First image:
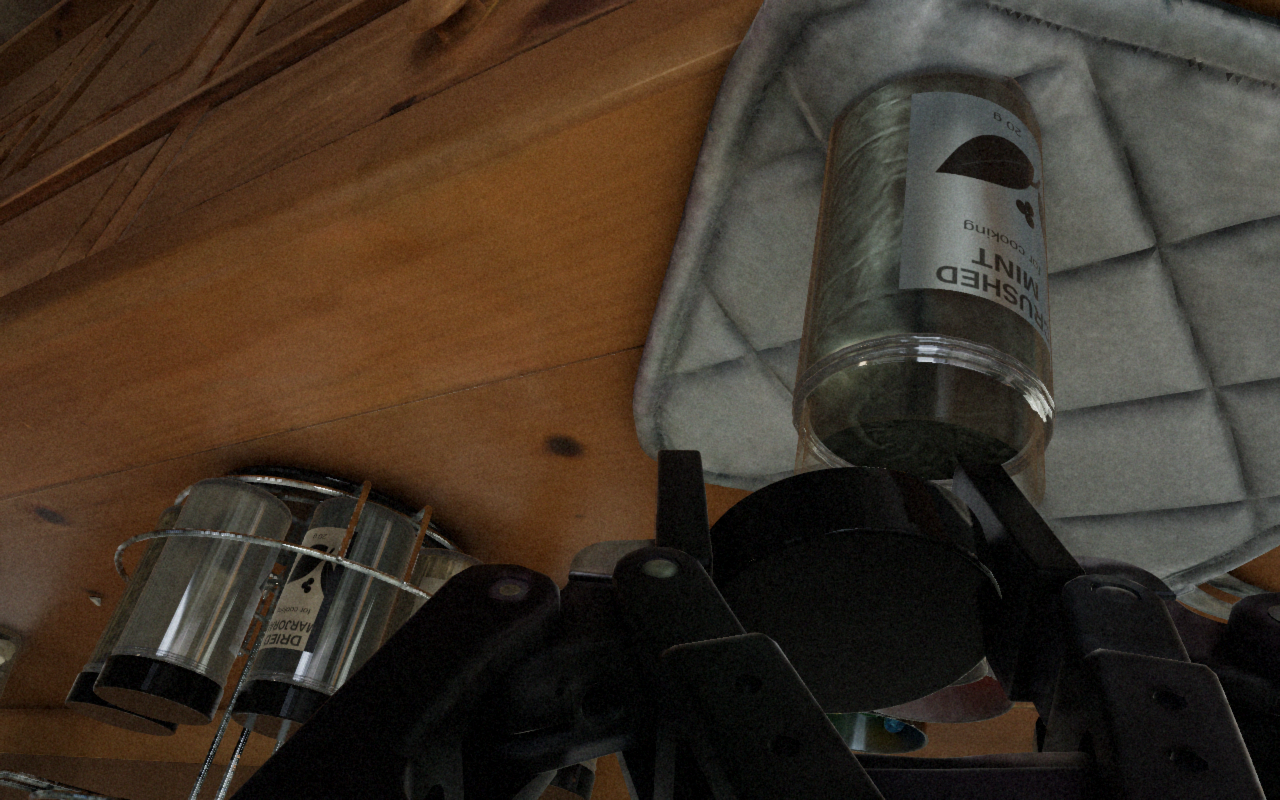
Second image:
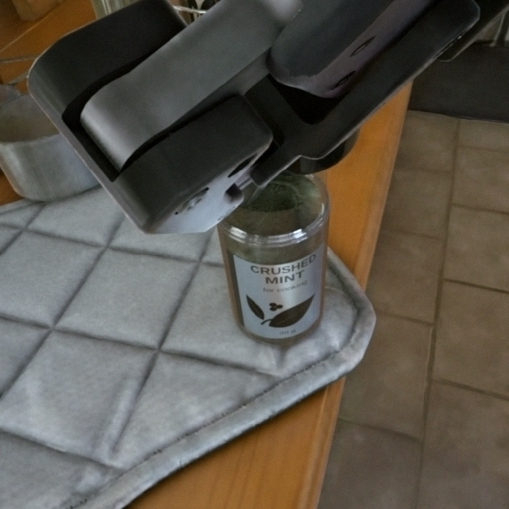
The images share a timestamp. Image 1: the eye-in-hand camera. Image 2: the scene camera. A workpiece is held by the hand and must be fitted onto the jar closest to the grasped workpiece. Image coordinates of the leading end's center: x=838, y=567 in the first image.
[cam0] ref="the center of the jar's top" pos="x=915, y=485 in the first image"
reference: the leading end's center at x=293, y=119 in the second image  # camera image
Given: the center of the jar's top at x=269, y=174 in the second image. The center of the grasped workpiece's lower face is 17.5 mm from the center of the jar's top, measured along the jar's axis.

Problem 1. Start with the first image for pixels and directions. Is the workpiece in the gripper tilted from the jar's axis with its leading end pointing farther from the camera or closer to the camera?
Farther
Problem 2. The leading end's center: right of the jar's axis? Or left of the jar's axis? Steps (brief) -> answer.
Leading end at x=838, y=567, jar at x=915, y=485
Gap along the axis ≈ 17.5 mm
Pushed straight on, it lands at x=847, y=473
Its miss has a component of 68.3 px left
Scale that way ≈ 6.17 px/mm
Offset = 68.3 / 6.17 = 11.1 mm
Answer: Left
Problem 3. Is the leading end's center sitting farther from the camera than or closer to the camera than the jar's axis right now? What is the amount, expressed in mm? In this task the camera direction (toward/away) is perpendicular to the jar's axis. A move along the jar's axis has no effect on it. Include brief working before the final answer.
The first image: leading end at x=838, y=567, jar at x=915, y=485
The second image: leading end at x=293, y=119, jar at x=269, y=174
Let g be the gap along the axis, d the offset away from the first image's camera, and s the offset to the right in the first image
s ≈ -11.1 mm
In the first image it looks 13.7 mm out along the axis: 0.85 g + 0.52 d + 0.02 s = 13.7
In the second image it looks 9.0 mm across the axis (right is positive): -0.73 d - 0.68 s = 9.0
Solving: g = 17.6 mm, d = -2.0 mm
Answer: Closer, 2.0 mm
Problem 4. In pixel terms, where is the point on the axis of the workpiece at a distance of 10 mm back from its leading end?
x=848, y=619
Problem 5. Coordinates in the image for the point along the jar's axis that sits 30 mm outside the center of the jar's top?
x=907, y=657
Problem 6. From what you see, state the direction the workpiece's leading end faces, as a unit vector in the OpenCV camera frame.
[0.02, -0.65, 0.76]
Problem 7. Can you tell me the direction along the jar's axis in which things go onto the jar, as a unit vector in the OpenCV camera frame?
[0.20, -0.81, 0.56]
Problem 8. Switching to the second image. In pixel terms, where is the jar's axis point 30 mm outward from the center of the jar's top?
x=265, y=98
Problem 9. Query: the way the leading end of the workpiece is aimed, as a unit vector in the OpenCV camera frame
[0.04, 0.39, 0.92]
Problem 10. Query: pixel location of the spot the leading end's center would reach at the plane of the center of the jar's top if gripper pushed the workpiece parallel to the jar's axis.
x=294, y=161
